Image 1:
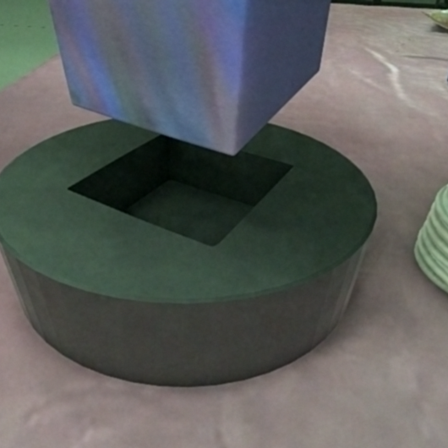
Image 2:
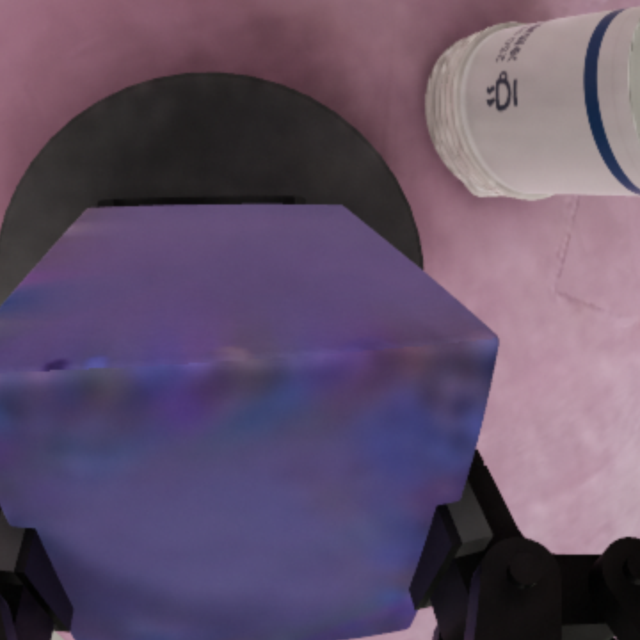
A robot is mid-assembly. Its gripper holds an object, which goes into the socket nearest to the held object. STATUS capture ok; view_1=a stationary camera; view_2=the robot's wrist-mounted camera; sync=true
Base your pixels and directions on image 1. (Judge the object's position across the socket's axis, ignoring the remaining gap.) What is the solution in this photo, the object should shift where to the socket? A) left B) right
A
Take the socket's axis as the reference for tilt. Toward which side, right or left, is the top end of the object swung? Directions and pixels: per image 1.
left
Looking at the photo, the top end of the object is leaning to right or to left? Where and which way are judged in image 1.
left
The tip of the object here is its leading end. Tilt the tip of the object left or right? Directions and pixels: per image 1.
Left
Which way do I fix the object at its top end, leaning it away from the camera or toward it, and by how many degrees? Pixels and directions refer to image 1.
Away from the camera, 6°
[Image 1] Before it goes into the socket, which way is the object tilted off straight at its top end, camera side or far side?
Camera side
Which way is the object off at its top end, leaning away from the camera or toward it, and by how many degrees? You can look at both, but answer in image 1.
Toward the camera, 6°
